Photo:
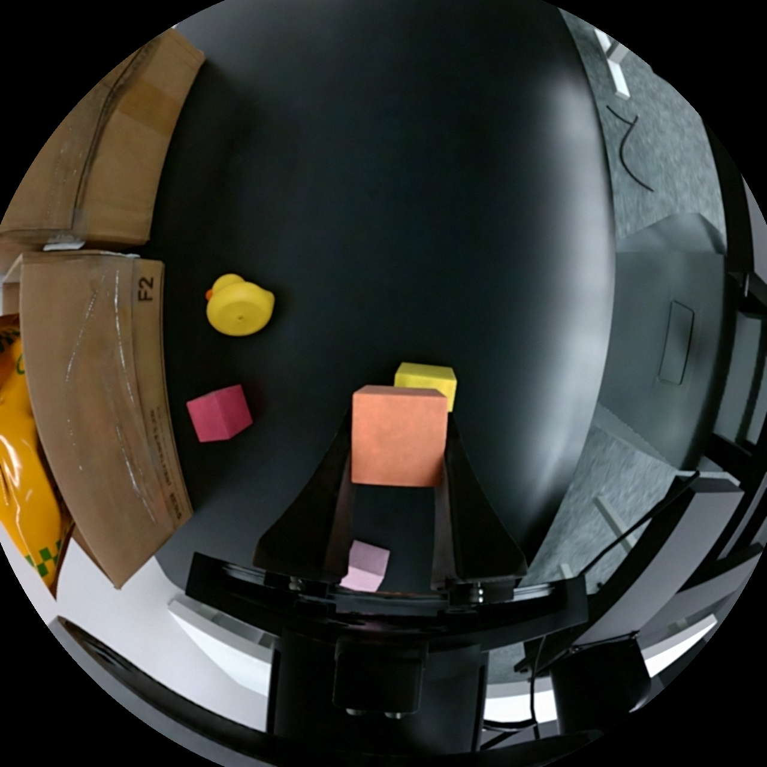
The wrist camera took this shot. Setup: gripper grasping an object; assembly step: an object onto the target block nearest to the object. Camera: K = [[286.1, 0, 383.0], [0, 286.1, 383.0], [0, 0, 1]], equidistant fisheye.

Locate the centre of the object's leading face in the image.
[399, 422]
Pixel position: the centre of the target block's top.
[422, 405]
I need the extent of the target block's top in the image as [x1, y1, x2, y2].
[389, 372, 456, 436]
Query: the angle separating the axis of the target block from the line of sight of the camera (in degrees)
19
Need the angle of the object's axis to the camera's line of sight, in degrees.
12
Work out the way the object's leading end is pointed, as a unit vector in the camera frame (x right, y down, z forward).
[0.06, -0.08, 1.00]
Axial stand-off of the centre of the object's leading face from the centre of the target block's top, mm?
26.6 mm
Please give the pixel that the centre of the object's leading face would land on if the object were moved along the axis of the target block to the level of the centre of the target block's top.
[404, 405]
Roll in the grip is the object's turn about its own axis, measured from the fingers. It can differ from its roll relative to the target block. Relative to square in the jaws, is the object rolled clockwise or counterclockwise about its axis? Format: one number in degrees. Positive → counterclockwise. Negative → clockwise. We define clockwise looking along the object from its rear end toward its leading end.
0
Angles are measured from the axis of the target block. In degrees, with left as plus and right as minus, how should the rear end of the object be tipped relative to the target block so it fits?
+4°
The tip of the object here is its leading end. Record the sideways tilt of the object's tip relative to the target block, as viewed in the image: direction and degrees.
Left, 4°
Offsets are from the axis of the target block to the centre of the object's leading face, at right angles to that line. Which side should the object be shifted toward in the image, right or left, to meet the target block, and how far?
Right, 9.7 mm
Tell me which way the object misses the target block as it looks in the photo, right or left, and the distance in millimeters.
Left, 9.7 millimeters
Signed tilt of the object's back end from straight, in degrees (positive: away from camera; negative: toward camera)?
-11°
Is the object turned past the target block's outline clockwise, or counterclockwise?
counterclockwise
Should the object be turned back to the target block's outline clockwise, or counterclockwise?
clockwise
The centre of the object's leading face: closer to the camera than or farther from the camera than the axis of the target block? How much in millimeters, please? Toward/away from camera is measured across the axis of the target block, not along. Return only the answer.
1.8 mm farther
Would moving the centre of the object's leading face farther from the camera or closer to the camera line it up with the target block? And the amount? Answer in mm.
1.8 mm closer
